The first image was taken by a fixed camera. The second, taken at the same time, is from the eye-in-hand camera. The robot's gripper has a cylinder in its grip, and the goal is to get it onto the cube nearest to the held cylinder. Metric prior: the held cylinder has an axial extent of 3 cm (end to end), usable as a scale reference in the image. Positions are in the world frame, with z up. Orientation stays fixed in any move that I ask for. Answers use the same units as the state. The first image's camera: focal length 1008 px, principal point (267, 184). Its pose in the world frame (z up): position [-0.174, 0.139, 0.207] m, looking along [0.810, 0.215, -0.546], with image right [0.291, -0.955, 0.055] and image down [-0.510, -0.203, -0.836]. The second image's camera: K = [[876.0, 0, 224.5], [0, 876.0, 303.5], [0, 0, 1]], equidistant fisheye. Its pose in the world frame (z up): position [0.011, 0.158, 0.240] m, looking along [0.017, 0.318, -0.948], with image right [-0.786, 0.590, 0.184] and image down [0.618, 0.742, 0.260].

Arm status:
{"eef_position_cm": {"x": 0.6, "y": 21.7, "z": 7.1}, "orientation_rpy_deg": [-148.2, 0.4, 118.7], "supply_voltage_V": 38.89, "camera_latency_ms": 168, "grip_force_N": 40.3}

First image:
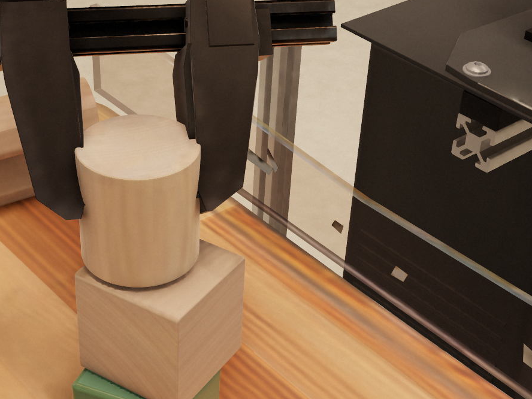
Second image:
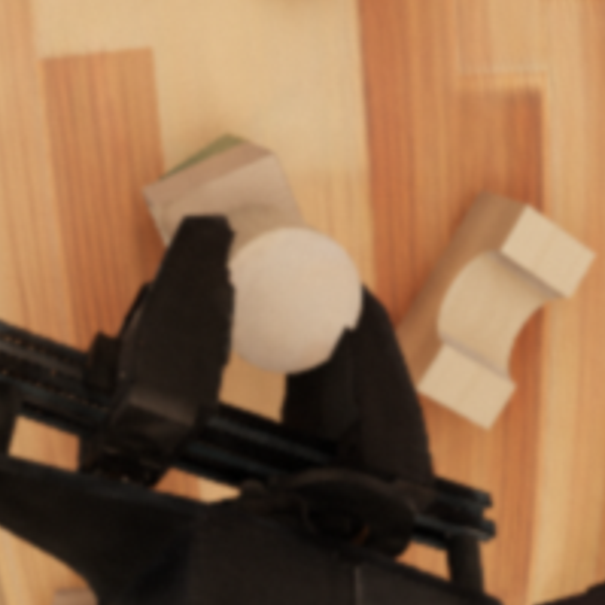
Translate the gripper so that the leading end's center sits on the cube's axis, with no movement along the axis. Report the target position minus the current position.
{"x": -0.1, "y": -0.6, "z": 0.0}
